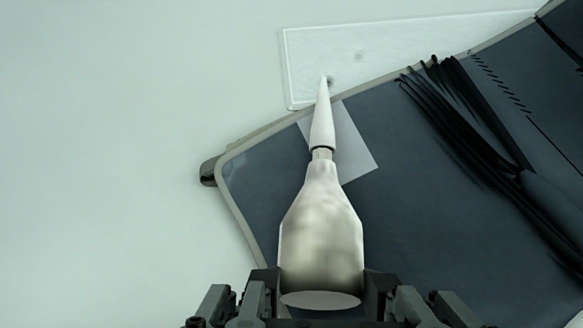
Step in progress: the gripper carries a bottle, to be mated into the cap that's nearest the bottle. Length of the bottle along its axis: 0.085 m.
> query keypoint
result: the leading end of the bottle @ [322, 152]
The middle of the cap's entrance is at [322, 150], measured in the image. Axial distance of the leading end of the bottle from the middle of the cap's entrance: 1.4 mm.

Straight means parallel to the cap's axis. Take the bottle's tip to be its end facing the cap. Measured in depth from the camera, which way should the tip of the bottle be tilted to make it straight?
Toward the camera
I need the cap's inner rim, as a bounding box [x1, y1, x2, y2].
[311, 145, 333, 155]
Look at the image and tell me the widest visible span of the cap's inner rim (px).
23
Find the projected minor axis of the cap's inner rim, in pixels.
10
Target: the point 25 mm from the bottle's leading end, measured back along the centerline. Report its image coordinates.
[321, 190]
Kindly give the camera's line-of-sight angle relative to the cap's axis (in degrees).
65
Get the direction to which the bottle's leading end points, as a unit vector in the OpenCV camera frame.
[0.05, -0.86, 0.51]
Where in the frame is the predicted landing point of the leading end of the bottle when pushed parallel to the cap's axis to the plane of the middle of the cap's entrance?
[322, 150]
